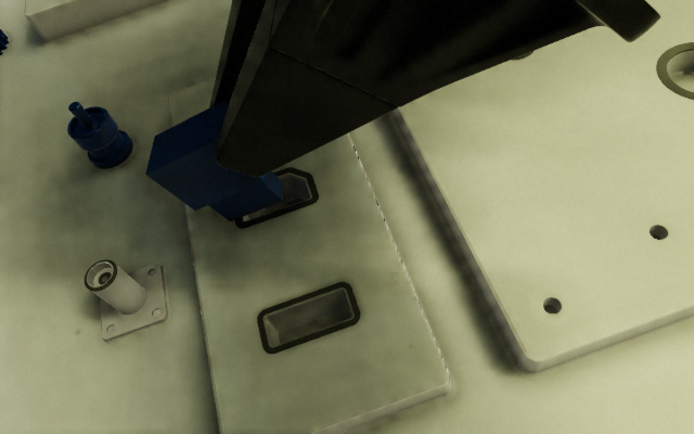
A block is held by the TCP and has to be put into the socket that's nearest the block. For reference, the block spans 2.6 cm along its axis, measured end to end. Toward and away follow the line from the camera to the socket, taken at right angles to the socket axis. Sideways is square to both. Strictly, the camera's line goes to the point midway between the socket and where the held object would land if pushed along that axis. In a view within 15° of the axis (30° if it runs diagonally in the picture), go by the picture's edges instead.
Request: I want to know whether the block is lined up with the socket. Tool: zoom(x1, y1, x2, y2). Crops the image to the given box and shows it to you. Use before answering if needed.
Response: zoom(150, 80, 380, 310)
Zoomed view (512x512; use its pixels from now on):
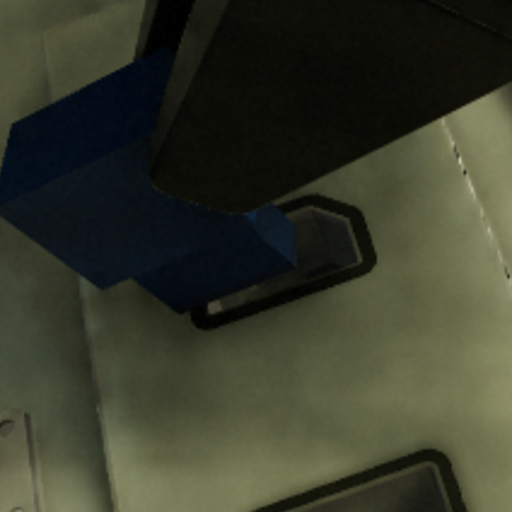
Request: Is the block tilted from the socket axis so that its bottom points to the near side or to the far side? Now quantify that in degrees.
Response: Near side, 11°
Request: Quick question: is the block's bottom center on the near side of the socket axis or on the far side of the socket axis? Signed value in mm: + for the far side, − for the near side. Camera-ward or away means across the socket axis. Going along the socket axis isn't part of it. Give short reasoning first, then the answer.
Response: Bottom at (238, 264), socket at (274, 254)
Gap along the axis ≈ 4.7 mm
Pushed straight in, it lands at (250, 287)
Its miss has a component of 17.7 px to the near side
Scale that way ≈ 6.54 px/mm
Offset = 17.7 / 6.54 = 2.7 mm
Answer: -2.7
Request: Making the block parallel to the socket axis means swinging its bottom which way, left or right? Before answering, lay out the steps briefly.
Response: Bottom at (238, 264)
20 mm back along its center line: (120, 163)
If it were straight, that would be at (177, 154)
The difference has a component of 55.5 px left
At about 9.85 px/mm, that's 55.5 / 9.85 = 5.6 mm
Its rear end leans asin(5.6 / 20) = 16° that way, so its bottom points right
Answer: Left
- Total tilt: 20°
